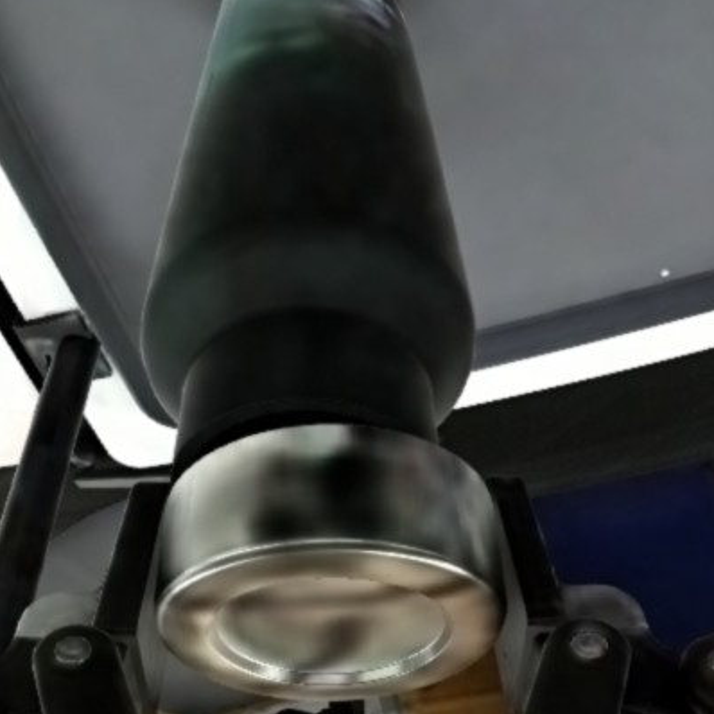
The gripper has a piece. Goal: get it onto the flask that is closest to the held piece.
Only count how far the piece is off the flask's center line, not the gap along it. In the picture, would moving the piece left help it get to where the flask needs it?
Yes
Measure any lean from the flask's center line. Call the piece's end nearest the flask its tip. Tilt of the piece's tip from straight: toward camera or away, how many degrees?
Toward, 3°
